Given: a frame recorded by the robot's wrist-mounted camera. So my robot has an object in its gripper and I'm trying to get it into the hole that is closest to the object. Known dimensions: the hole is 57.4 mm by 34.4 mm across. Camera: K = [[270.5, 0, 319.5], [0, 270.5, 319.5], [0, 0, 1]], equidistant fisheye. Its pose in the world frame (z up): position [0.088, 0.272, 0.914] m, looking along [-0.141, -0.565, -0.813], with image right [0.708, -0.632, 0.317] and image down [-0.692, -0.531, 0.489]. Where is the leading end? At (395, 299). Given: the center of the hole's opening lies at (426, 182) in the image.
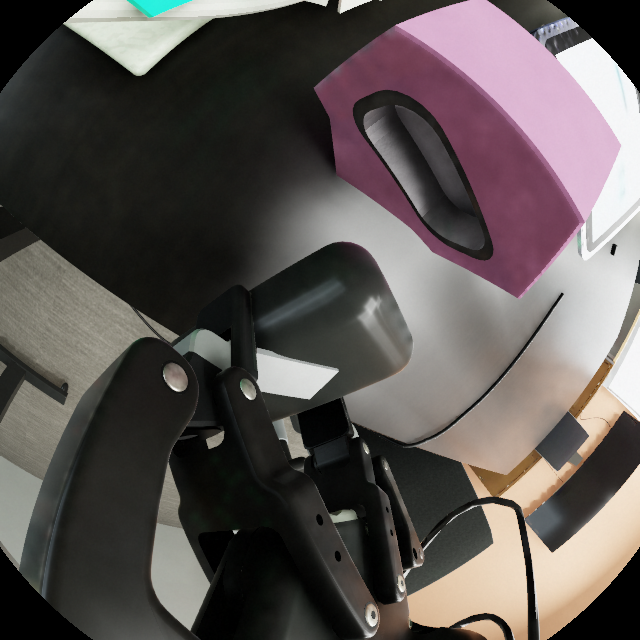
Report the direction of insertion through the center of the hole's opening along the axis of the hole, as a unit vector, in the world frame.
[1.00, 0.00, 0.00]
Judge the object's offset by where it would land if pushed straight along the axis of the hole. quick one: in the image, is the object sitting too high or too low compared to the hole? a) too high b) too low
b
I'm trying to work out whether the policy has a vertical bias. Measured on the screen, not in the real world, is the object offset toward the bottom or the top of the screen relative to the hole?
Bottom
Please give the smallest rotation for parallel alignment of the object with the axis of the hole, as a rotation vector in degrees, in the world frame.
[0, 16, 10]
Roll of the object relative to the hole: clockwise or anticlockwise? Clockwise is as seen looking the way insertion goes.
Clockwise
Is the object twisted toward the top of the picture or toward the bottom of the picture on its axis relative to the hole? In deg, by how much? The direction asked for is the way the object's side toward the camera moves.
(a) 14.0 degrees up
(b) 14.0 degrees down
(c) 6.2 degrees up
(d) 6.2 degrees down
d
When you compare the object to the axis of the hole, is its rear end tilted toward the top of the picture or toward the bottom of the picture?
Up
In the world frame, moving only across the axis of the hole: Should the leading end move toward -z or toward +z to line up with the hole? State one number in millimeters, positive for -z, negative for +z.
1.0
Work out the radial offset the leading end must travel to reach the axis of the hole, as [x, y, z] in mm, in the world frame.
[0.0, 24.8, -1.0]
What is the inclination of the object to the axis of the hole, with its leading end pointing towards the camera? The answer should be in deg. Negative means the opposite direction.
7.3
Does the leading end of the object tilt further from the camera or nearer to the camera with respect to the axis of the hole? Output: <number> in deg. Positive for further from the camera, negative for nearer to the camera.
-7.3
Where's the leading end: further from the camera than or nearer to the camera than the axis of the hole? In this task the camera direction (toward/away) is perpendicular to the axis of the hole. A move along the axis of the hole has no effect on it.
Further
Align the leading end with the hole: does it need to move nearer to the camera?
Yes
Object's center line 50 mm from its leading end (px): (278, 357)
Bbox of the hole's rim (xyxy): [363, 104, 484, 249]
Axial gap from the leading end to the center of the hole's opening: 33.5 mm
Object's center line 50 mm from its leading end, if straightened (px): (296, 393)
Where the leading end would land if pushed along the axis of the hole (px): (456, 237)
